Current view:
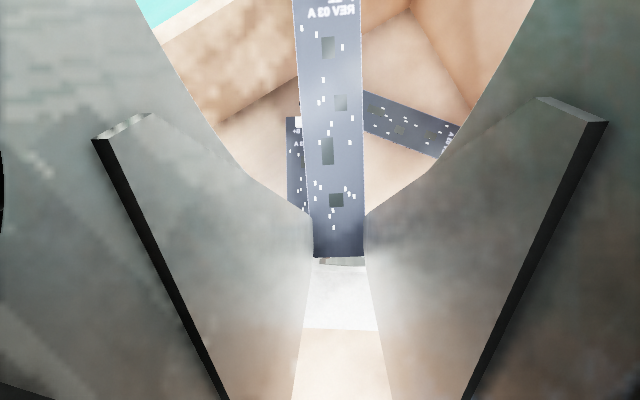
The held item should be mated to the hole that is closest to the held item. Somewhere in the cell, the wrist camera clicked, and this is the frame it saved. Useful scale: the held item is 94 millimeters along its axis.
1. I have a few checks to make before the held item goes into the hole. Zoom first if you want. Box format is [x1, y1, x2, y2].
[180, 50, 480, 350]
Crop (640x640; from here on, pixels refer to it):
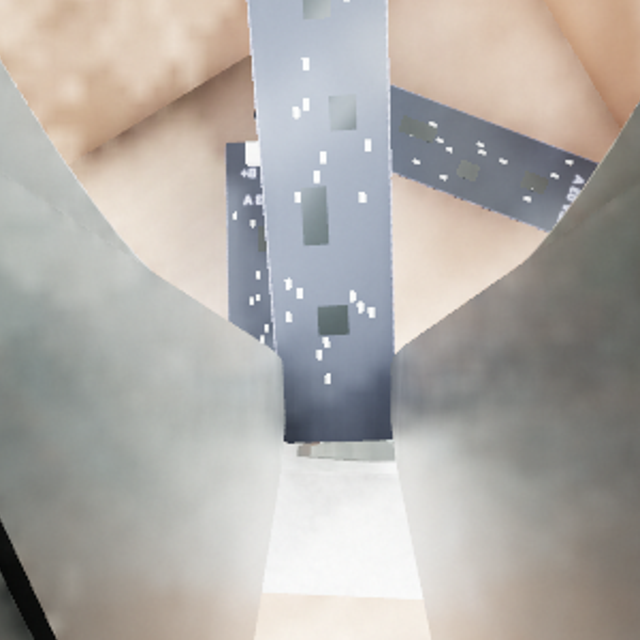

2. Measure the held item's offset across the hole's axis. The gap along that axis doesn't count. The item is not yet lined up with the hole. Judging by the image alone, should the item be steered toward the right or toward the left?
Toward the right

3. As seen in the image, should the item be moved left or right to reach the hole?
Right

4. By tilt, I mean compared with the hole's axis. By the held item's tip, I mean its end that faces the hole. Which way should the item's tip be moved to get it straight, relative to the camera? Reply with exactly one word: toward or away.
away

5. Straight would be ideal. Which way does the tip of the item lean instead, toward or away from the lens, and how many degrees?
Toward the lens, 2.2°

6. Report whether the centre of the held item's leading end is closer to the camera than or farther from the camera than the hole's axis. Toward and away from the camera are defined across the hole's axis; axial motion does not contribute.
closer

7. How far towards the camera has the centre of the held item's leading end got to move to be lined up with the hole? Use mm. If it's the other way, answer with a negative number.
-2

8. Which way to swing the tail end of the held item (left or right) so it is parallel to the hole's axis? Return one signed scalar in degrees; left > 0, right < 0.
-4.1

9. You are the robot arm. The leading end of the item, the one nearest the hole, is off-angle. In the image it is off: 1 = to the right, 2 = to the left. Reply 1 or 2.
1

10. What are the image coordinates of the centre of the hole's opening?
(379, 450)

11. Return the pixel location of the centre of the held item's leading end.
(339, 440)

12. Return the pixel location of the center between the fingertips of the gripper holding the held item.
(332, 381)

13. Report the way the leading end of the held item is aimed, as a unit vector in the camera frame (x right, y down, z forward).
[0.06, 0.96, 0.29]

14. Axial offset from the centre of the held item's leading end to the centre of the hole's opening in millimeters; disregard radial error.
3 mm

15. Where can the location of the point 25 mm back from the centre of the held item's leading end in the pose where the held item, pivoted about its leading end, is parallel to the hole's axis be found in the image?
(343, 303)

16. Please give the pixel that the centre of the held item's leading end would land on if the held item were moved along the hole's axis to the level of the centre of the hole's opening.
(339, 454)

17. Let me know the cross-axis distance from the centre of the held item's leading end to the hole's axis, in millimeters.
7

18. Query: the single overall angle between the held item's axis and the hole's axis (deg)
4.6
